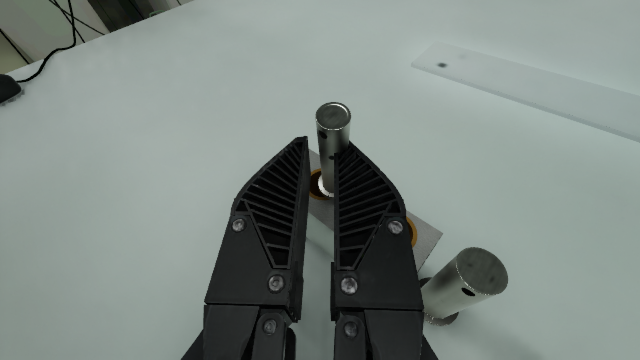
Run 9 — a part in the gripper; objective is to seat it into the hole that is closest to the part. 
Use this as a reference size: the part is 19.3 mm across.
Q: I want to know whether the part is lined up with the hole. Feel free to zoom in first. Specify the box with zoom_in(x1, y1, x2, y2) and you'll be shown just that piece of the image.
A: zoom_in(250, 90, 410, 250)
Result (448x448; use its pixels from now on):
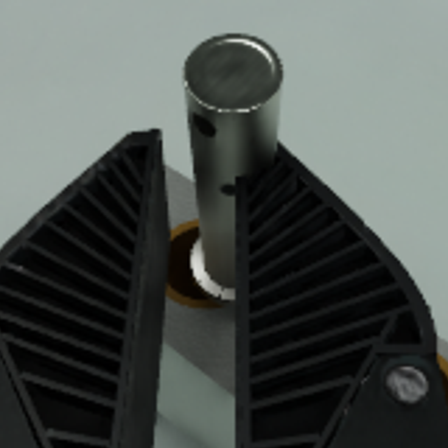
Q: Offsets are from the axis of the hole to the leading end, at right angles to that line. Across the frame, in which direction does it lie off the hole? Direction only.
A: right
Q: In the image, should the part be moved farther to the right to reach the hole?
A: No
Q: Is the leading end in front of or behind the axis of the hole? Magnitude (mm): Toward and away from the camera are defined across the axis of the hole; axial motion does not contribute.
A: In front, 3.9 mm
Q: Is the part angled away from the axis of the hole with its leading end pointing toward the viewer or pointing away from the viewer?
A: Away
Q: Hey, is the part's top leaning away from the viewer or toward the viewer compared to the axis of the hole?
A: Toward
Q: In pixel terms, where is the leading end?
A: (235, 265)
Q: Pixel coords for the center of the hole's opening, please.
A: (206, 261)
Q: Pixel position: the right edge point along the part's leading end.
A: (280, 262)
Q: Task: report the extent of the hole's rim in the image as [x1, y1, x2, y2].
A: [161, 225, 252, 300]
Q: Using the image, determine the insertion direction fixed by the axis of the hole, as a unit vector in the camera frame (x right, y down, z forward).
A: [0.06, 0.59, 0.80]
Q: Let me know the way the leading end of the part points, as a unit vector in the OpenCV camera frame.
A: [0.06, 0.42, 0.90]
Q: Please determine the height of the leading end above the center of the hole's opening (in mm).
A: 3.6 mm
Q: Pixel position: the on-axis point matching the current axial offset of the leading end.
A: (206, 252)
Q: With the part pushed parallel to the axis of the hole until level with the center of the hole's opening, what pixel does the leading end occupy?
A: (235, 274)
